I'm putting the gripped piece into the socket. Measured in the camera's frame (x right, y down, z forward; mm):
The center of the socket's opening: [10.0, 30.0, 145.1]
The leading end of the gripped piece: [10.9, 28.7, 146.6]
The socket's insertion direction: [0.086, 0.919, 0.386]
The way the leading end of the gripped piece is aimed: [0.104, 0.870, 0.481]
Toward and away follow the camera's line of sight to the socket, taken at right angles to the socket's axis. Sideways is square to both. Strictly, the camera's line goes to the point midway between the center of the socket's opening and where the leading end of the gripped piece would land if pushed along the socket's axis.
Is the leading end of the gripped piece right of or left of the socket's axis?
right

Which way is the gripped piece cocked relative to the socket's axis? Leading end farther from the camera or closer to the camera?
farther

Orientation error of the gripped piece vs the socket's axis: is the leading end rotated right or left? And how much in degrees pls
right, 0.9°

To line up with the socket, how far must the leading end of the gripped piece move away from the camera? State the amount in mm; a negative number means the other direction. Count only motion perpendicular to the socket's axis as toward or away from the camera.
-2
